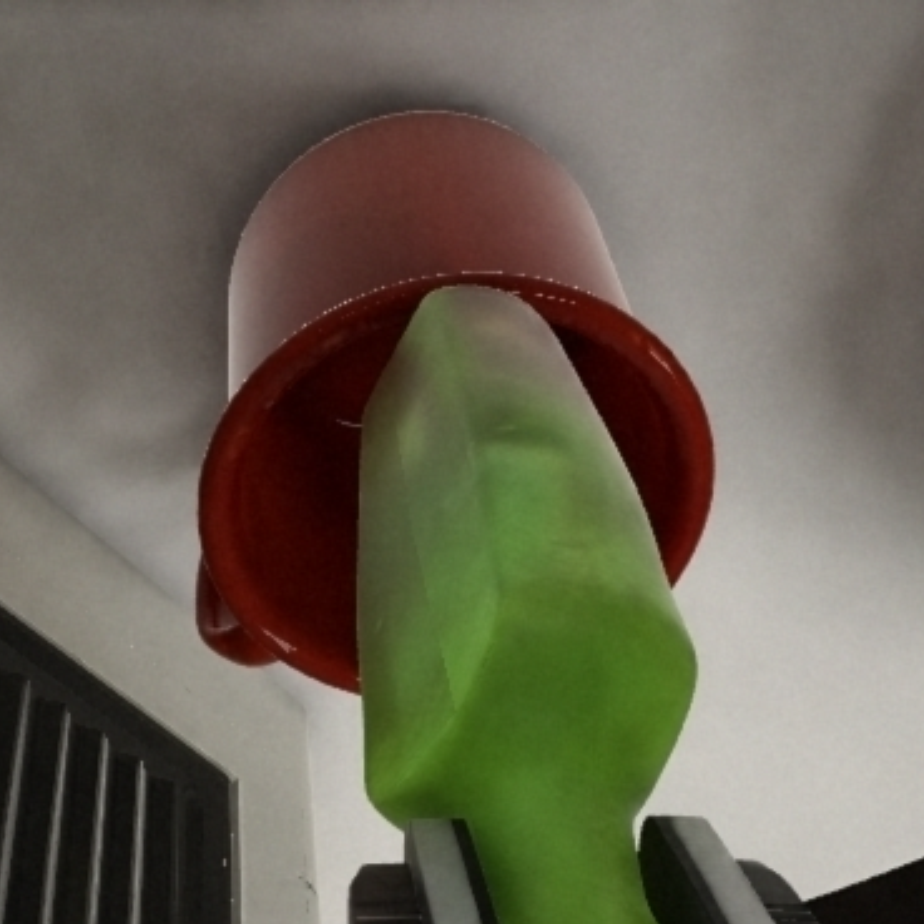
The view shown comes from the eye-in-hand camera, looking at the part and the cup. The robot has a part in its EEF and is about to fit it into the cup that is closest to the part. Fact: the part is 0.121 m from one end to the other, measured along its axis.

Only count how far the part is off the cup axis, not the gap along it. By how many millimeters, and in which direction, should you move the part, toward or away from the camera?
34.6 mm away from the camera
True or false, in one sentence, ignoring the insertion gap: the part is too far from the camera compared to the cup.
False, it is not too far from the camera.
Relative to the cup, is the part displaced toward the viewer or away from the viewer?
Toward the viewer
